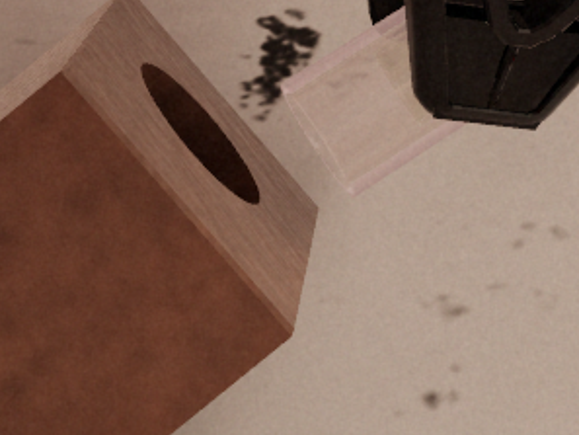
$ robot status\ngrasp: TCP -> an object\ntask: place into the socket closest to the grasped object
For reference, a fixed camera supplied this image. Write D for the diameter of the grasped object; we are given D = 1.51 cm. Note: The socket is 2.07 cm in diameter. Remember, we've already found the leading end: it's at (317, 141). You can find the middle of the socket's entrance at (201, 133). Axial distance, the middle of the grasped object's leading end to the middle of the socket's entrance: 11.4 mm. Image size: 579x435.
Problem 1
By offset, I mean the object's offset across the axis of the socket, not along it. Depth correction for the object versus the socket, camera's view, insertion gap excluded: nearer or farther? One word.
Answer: farther
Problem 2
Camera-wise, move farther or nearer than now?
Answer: Farther
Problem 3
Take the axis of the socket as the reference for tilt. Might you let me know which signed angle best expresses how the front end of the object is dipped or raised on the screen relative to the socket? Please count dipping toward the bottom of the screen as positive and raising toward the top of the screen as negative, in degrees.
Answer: -6°
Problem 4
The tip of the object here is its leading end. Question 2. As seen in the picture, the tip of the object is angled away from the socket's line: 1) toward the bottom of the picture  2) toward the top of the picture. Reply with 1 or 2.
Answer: 2
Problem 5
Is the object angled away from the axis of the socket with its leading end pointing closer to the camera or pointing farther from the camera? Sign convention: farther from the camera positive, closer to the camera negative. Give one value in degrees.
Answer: -5
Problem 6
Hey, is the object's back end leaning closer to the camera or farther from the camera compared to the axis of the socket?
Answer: farther
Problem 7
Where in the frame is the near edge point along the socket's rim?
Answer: (185, 144)
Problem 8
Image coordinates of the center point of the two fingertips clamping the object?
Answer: (456, 68)
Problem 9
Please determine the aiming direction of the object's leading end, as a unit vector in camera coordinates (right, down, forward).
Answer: [-0.84, 0.54, -0.01]
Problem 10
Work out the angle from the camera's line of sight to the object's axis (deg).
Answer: 85 deg
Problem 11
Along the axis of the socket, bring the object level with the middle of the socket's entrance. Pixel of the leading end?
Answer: (239, 204)
